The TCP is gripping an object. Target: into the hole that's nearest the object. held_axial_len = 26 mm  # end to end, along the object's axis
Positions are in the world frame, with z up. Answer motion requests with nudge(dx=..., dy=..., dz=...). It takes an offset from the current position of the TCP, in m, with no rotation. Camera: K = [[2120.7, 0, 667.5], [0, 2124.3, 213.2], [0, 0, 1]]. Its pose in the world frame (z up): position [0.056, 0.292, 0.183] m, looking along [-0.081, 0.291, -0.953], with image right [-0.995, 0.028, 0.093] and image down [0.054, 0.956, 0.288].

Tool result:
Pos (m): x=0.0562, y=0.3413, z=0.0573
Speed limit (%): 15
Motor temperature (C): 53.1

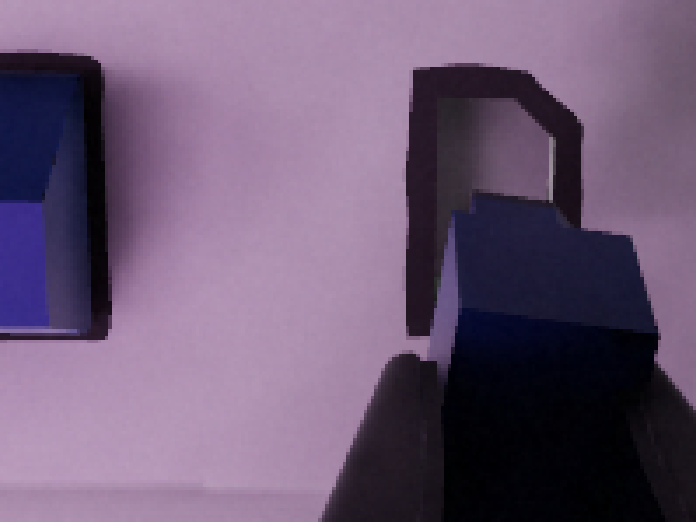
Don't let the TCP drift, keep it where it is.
nudge(dx=0.0000, dy=0.0000, dz=0.0000)
